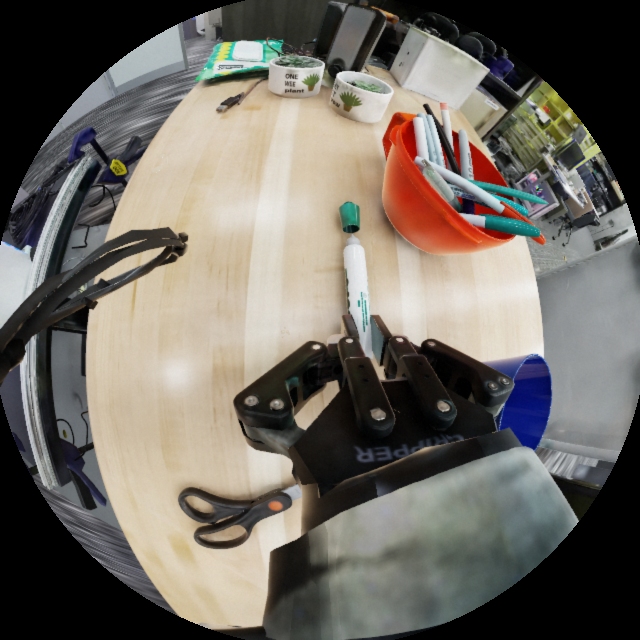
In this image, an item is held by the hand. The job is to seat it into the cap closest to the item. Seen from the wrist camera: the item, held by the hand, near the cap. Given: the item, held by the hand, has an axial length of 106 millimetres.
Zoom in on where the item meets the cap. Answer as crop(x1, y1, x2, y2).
crop(290, 200, 390, 300)
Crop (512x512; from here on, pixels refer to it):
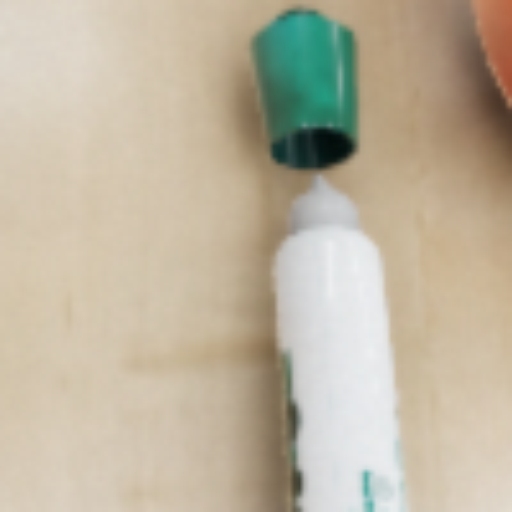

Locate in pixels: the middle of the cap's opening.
(313, 149)

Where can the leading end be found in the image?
(318, 176)

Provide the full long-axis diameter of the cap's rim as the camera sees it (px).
82

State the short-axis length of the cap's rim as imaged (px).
41

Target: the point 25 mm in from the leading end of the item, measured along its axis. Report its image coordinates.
(331, 304)

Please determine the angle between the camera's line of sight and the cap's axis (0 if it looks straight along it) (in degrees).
59.8

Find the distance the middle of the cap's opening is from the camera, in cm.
20.1 cm

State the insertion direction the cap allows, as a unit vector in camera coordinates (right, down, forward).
[-0.03, -0.99, 0.13]

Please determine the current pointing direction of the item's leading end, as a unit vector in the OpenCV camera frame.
[-0.02, -0.98, 0.22]

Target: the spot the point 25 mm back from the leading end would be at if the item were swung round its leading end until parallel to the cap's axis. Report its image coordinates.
(330, 309)

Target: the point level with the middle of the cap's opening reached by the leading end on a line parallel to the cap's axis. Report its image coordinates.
(316, 155)

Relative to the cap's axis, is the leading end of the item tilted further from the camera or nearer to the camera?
Further

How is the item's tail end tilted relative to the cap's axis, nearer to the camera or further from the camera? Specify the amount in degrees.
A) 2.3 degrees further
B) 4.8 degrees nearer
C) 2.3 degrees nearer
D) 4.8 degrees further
B

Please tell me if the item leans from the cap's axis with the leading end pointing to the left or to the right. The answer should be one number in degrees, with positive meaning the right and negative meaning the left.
-0.3

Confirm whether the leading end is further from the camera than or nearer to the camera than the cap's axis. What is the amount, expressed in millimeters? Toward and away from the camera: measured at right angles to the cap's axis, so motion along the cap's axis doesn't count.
2.0 mm further
